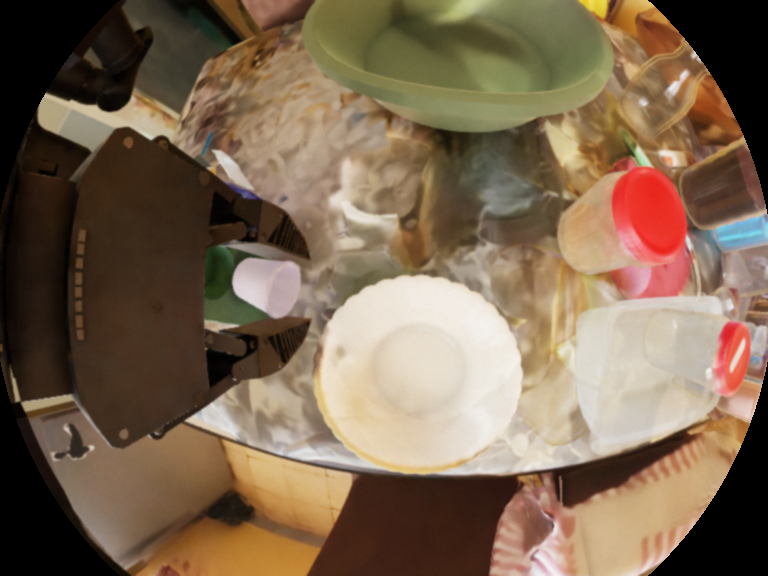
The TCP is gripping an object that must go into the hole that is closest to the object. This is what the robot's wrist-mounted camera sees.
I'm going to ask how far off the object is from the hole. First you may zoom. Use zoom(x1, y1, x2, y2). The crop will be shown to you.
zoom(170, 170, 330, 330)
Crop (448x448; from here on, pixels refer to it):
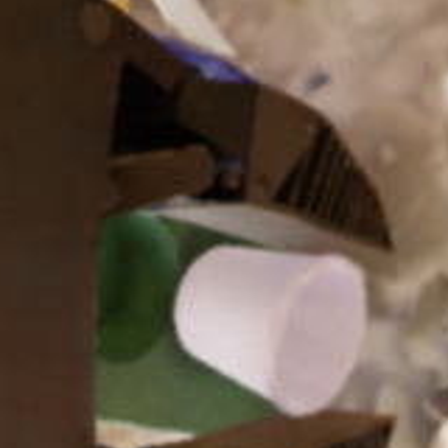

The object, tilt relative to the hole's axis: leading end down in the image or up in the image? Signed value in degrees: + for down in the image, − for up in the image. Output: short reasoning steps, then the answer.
Leading end at [210, 300]
30 mm back along its center line: [297, 329]
If it were straight, that would be at [300, 320]
The difference has a component of 10.1 px down in the image
At about 4.09 px/mm, that's 10.1 / 4.09 = 2.5 mm
Its back end leans asin(2.5 / 30) = 5° that way, so its leading end points up in the image
Answer: -5

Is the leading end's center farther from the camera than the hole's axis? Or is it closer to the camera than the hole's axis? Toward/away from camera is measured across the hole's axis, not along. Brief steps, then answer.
Leading end at [210, 300], hole at [129, 287]
Gap along the axis ≈ 5.4 mm
Pushed straight in, it lands at [196, 297]
Its miss has a component of 67.9 px farther from the camera
Scale that way ≈ 2.6 px/mm
Offset = 67.9 / 2.6 = 26.1 mm
Answer: Farther

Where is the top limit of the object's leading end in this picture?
[226, 246]

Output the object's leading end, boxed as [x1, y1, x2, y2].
[171, 245, 245, 355]

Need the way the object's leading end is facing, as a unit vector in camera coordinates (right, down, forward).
[-0.95, -0.26, 0.19]

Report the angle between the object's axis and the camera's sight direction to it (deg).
50

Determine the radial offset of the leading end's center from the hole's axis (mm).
26.2
